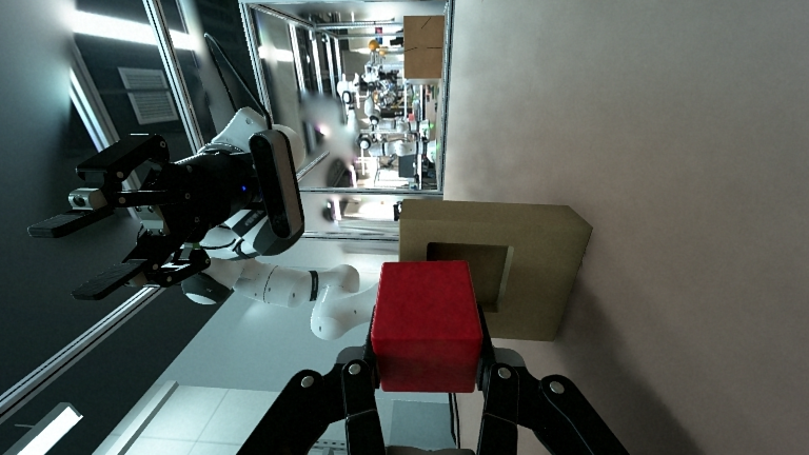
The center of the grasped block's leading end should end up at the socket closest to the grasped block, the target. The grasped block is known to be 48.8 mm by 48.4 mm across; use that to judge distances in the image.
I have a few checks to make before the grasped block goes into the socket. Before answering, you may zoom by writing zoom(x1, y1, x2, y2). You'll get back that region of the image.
zoom(250, 130, 540, 420)
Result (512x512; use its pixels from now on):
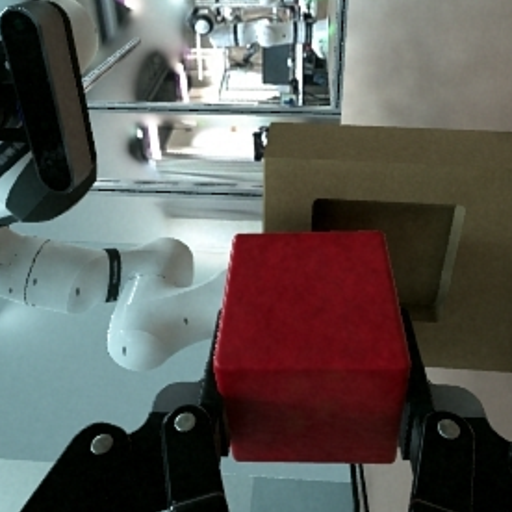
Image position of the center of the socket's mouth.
(380, 263)
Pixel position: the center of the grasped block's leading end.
(309, 282)
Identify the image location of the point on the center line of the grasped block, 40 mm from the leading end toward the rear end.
(311, 388)
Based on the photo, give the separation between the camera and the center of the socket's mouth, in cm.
19.0 cm
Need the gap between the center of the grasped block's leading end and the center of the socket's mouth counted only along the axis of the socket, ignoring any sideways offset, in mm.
9.8 mm
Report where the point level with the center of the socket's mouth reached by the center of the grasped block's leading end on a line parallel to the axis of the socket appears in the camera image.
(309, 264)
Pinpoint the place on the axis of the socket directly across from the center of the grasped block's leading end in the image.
(384, 281)
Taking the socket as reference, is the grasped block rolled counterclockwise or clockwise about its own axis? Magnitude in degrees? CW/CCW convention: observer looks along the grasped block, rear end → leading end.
counterclockwise, 4 deg
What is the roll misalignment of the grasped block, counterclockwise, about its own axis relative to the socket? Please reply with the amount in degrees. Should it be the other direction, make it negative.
4
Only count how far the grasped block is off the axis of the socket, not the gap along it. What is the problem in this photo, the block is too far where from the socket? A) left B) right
A
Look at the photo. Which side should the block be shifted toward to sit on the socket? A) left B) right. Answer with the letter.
B
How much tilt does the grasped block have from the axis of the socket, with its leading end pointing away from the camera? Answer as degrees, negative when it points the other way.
-9
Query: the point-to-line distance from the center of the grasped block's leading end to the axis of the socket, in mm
25.4 mm
